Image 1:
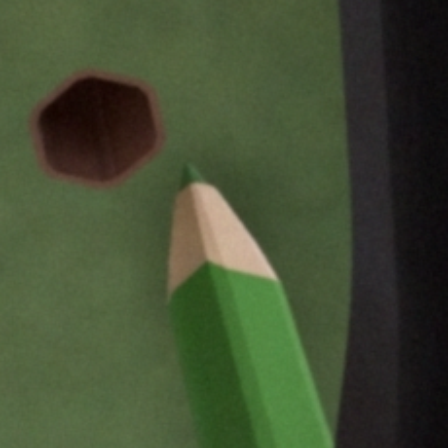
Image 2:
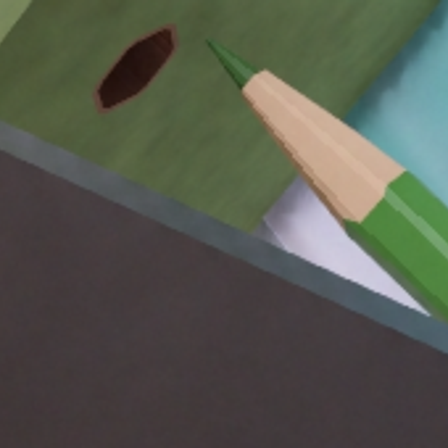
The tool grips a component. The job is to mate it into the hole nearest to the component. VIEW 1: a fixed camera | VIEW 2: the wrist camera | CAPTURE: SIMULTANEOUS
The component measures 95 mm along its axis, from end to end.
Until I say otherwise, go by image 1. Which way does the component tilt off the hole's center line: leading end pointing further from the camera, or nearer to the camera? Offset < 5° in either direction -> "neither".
neither

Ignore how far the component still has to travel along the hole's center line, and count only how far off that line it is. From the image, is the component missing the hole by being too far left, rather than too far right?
No

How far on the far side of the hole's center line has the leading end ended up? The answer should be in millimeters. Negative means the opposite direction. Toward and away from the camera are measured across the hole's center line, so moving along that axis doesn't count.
3

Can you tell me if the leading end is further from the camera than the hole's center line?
yes
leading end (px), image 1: [187, 165]
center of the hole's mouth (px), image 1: [96, 130]
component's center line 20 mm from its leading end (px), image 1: [228, 315]
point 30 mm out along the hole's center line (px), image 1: [143, 365]
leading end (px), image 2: [208, 39]
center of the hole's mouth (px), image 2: [136, 69]
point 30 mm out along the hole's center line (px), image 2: [395, 309]
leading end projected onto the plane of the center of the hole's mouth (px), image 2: [179, 12]
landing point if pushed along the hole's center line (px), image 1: [181, 143]

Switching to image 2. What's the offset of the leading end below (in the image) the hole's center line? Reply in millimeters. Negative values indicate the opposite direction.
-6

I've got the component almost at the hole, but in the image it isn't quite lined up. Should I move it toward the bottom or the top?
bottom
